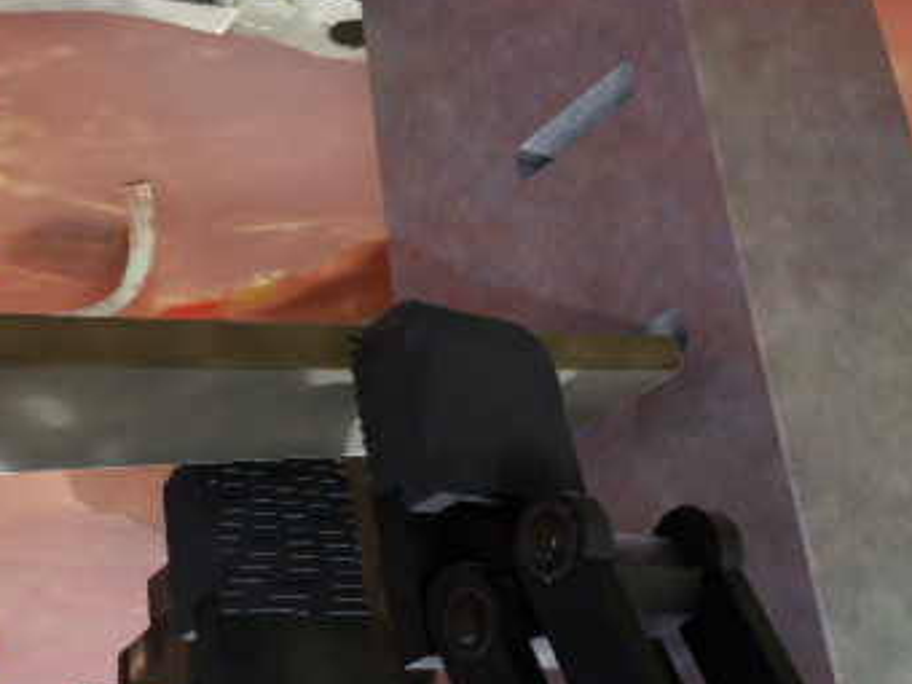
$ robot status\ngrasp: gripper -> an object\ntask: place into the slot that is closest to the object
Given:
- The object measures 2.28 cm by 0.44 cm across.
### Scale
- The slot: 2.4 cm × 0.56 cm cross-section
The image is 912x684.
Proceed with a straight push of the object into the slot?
Not yet. Swing the object's back end 6.8 degrees up in the image and 9.8 degrees away from the camera, pivoting on its leading end. Twist it 2.9 degrees clockwise, as seen from its back end. Move the object 3.3 mm up in the image and 3.8 mm away from the camera. Then guide it straight in.

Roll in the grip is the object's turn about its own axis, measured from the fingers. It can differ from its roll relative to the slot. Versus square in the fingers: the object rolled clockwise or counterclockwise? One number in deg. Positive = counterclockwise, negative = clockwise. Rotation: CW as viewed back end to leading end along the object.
1.1
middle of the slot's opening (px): x=616, y=364
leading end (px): x=612, y=391
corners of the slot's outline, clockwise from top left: x=551, y=381, x=680, y=302, x=689, y=345, x=558, y=421
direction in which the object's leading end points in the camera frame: [0.70, 0.02, 0.71]
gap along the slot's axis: 3.2 mm
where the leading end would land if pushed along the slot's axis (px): x=632, y=395
